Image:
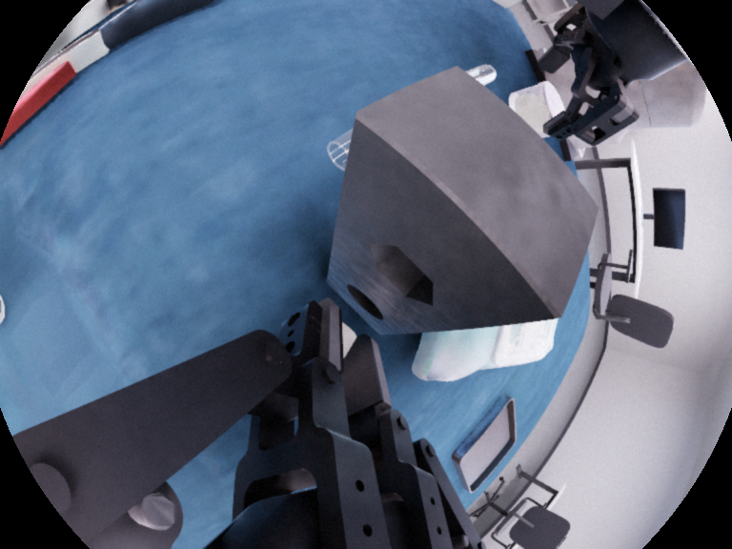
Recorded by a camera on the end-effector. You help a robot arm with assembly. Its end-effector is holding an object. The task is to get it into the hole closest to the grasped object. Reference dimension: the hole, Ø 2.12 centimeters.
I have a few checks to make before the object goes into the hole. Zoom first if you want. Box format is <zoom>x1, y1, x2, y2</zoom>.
<zoom>300, 260, 400, 360</zoom>
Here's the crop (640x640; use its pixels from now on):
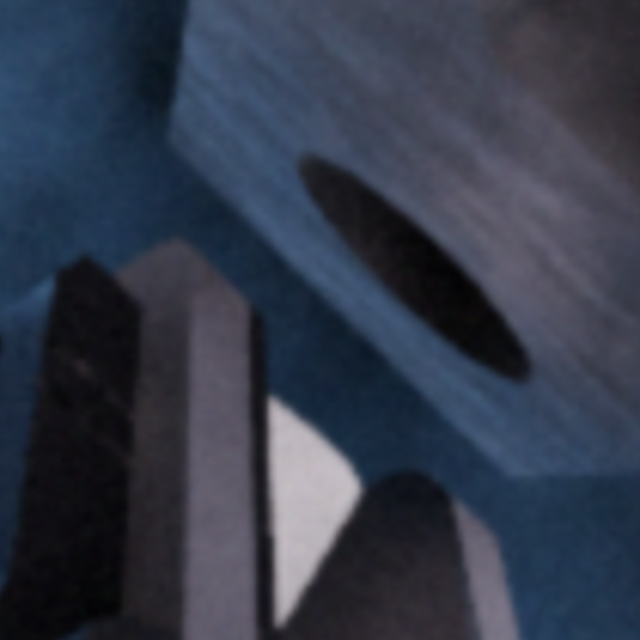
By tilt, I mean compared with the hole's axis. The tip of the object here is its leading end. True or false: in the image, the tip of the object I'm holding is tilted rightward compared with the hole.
False
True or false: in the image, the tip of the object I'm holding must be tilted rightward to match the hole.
True
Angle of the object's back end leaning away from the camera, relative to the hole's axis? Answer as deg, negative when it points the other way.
-6
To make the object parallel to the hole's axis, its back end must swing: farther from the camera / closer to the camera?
Farther
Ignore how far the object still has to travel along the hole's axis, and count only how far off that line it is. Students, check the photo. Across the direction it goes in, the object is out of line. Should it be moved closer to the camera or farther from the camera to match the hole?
Closer
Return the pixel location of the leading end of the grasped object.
(267, 421)
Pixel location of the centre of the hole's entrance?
(412, 270)
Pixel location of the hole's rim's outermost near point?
(438, 244)
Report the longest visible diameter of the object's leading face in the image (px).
239 px
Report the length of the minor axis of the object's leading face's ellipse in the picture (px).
46 px
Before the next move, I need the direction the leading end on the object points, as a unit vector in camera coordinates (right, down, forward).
[0.56, -0.73, 0.39]
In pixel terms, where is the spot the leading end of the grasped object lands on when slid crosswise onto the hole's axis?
(270, 416)
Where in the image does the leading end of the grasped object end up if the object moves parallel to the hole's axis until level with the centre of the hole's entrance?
(404, 281)
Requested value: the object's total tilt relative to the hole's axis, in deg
10°
